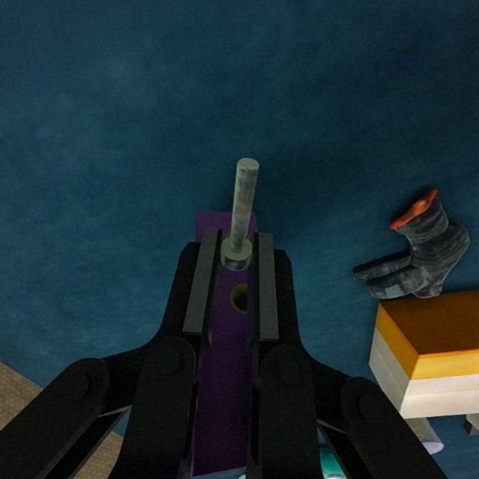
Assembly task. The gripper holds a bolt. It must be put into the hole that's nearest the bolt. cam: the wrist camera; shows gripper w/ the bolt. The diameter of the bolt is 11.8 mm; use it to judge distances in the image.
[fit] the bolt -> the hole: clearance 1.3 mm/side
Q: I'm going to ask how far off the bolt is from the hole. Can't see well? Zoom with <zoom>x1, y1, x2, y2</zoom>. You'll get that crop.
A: <zoom>140, 120, 360, 340</zoom>
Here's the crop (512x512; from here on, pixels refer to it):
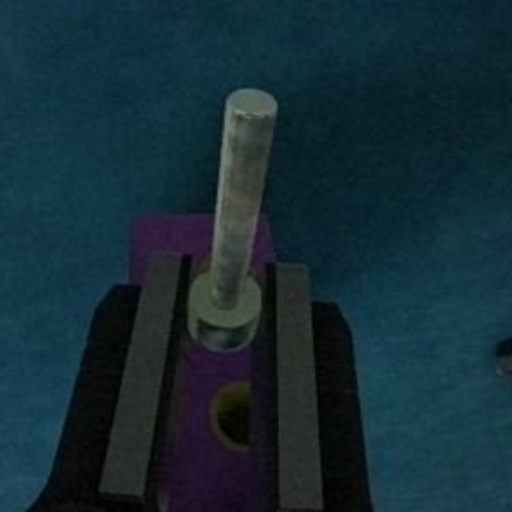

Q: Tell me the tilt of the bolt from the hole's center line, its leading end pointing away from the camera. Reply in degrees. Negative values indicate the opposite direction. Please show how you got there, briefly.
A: If it were straight, the bolt would be seen about 35° from end-on
It's seen about 35° from end-on
Its rear end leans 35 - 35 = 0°
Answer: 0

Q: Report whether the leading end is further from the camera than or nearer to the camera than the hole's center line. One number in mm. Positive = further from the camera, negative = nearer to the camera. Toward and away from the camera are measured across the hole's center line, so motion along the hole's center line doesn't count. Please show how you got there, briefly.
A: Leading end at [222, 323], hole at [247, 415]
Gap along the axis ≈ 37.1 mm
Pushed straight in, it lands at [209, 416]
Its miss has a component of 10.1 px nearer to the camera
Scale that way ≈ 4.11 px/mm
Offset = 10.1 / 4.11 = 2.5 mm
Answer: -2.5
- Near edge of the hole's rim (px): [242, 445]
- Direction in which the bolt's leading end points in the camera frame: [-0.09, 0.64, 0.76]
